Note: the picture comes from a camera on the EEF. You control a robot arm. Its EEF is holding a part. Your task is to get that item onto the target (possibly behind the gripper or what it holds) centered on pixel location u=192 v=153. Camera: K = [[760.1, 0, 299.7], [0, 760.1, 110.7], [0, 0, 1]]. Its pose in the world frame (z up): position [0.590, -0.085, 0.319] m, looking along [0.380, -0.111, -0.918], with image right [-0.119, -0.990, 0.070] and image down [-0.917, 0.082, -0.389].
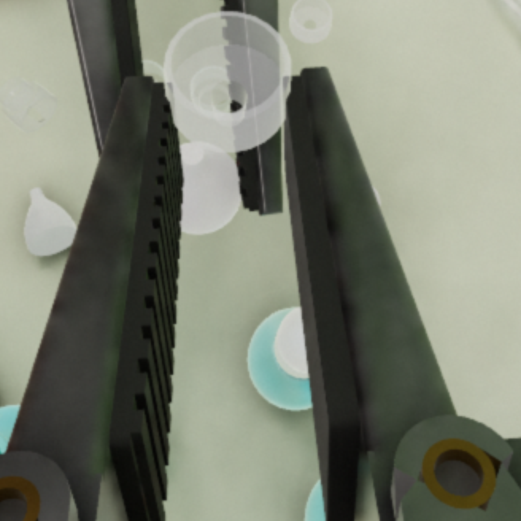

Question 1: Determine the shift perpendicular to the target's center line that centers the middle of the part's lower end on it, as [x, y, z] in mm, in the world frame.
[0.9, 7.5, 0.0]

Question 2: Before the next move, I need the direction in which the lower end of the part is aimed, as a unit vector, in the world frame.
[-0.06, 0.01, -1.00]

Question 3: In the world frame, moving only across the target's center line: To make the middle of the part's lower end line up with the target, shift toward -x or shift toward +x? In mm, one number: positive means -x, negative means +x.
-1

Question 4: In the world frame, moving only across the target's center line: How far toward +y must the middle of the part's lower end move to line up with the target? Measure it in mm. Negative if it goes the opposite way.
+7

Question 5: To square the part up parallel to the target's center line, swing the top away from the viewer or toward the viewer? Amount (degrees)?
4° toward

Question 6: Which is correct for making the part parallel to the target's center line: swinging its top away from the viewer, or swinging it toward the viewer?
toward

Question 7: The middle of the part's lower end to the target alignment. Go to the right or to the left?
left

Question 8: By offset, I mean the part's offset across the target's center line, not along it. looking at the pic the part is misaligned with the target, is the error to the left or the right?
to the right

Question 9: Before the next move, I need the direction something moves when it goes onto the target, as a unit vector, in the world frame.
[0.00, 0.00, -1.00]
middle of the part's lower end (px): (229, 113)
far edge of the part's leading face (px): (227, 99)
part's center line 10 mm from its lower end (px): (228, 85)
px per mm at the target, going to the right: 5.2
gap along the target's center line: 21 mm
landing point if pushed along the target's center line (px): (230, 154)
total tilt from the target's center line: 4°
